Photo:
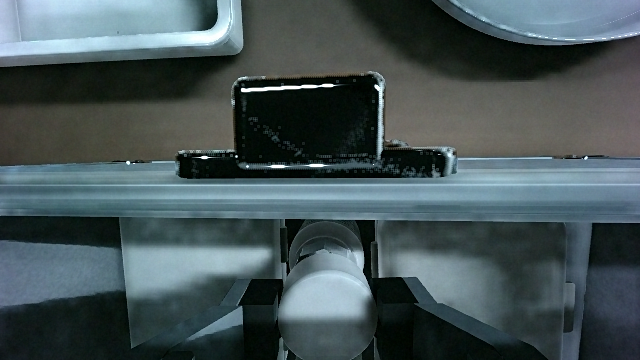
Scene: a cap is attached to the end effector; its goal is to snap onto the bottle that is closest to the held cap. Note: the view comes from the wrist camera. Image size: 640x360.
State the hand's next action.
Tilt the cap's back end 6° to the left, pivoting on its leading end. Shift the cap 2.0 mm to the left and 1.7 mm toward the viewer. Then slide it straight on.
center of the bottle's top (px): (322, 281)
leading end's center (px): (326, 293)
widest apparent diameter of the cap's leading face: 86 px
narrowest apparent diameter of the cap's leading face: 81 px
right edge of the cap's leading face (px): (368, 299)
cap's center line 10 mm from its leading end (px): (327, 311)
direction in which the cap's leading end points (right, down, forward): [-0.01, -0.11, 0.99]
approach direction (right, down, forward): [0.09, -0.10, 0.99]
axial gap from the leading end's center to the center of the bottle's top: 4.7 mm
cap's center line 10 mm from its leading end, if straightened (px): (323, 311)
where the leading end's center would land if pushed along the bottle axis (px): (327, 286)
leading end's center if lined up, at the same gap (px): (321, 288)
